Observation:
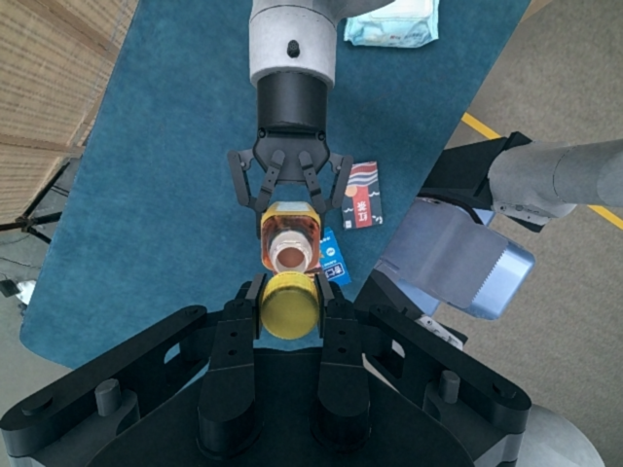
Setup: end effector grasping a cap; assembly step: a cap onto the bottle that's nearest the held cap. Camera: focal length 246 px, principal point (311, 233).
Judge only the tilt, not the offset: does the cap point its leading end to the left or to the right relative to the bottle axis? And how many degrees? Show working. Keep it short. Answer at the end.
Leading end at (290, 294)
20 mm back along its center line: (290, 314)
If it were straight, that would be at (290, 311)
The difference has a component of 0.3 px to the left
At about 1.96 px/mm, that's 0.3 / 1.96 = 0.2 mm
Its rear end leans asin(0.2 / 20) = 1° that way, so its leading end points to the right
Answer: right, 1 degree

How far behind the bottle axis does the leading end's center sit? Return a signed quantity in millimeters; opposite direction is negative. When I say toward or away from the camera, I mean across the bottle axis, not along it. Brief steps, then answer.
Leading end at (290, 294), bottle at (290, 261)
Gap along the axis ≈ 32.2 mm
Pushed straight on, it lands at (290, 274)
Its miss has a component of 12.7 px away from the viewer
Scale that way ≈ 1.33 px/mm
Offset = 12.7 / 1.33 = 9.5 mm
Answer: 9.5

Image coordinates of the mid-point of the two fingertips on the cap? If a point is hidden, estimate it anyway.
(290, 292)

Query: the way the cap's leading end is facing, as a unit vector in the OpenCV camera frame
[-0.07, -0.28, 0.96]
